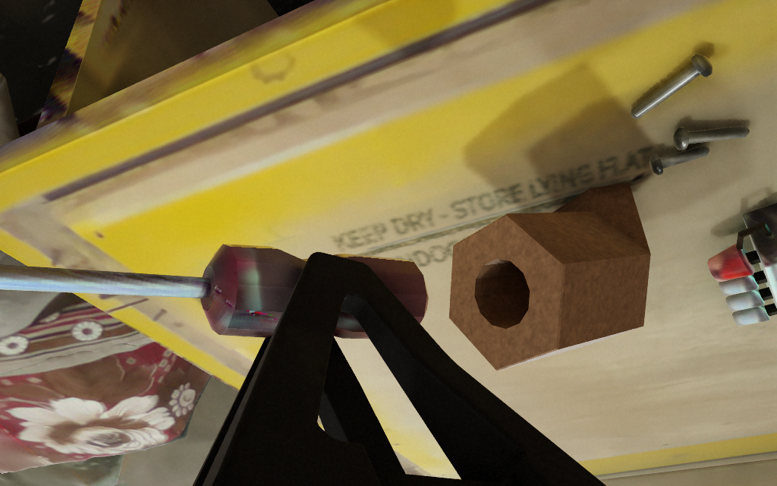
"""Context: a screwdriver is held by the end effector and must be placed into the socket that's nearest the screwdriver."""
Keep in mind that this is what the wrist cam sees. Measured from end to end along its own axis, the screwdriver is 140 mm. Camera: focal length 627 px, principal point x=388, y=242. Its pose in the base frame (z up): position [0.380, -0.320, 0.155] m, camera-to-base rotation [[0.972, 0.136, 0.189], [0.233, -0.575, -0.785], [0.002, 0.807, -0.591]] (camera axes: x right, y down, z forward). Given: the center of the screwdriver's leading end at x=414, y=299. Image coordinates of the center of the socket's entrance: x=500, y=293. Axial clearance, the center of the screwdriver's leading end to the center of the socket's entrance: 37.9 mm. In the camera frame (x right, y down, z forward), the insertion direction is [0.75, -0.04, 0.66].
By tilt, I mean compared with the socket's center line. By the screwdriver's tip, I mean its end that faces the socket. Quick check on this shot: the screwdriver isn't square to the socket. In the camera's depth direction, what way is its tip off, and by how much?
Toward the camera, 5.7°
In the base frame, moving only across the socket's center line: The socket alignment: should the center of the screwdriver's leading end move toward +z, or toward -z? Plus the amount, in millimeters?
1.2 mm +z
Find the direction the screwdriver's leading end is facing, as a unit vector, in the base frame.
[0.92, -0.30, -0.25]
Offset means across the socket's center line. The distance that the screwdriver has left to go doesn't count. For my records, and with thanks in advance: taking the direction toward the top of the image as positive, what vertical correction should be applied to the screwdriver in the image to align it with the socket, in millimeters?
-2.0 mm
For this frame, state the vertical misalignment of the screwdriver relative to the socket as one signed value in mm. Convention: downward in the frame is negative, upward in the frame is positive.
+2.0 mm
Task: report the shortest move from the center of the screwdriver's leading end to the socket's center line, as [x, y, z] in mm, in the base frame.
[-0.2, -2.3, 1.2]
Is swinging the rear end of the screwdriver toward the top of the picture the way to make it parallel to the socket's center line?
no
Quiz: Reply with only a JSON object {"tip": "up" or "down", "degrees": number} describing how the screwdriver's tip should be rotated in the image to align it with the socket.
{"tip": "up", "degrees": 9.0}
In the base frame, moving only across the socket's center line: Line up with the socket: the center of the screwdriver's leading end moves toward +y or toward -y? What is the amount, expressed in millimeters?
2.3 mm -y
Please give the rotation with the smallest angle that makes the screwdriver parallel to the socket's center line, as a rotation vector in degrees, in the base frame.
[3, 10, -2]
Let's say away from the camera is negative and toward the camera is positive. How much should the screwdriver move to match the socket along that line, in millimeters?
-1.7 mm
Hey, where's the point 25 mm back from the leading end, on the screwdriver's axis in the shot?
x=332, y=294
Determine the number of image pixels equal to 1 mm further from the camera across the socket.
2.6
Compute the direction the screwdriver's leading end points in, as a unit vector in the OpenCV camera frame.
[0.82, 0.09, 0.56]
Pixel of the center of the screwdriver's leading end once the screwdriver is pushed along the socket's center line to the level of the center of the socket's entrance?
x=504, y=286
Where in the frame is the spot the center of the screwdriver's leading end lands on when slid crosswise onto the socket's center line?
x=411, y=307
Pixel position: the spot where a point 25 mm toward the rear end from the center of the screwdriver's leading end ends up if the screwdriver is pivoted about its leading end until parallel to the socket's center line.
x=339, y=310
